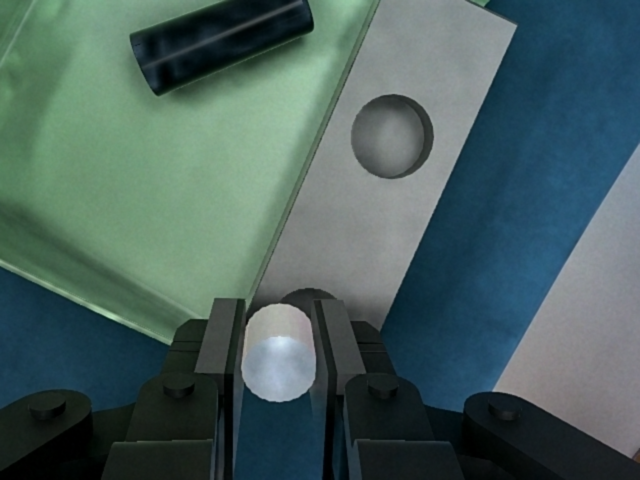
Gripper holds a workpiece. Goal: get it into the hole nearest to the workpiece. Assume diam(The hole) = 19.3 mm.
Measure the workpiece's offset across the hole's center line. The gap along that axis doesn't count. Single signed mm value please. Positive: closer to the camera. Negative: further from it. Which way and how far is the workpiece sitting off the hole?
1

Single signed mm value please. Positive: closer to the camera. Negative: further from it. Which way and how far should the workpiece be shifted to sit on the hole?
-1

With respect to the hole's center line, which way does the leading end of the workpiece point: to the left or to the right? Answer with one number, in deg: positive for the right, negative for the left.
1

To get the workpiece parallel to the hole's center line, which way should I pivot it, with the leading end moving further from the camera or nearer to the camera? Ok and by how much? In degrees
10° further

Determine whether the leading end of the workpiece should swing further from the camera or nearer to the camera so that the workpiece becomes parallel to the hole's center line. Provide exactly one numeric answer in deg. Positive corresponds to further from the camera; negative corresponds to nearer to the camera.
10
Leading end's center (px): (279, 334)
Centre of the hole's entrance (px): (308, 327)
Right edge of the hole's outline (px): (349, 323)
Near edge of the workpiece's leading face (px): (276, 303)
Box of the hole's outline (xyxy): [268, 287, 349, 366]
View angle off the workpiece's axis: 26°
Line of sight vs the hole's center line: 16°
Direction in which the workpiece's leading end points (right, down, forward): [-0.06, -0.31, 0.95]

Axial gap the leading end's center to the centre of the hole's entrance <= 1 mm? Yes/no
No
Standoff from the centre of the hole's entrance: 0.6 cm
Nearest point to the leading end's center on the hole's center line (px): (310, 334)
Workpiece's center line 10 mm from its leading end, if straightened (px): (279, 348)
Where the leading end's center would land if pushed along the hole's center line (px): (279, 327)
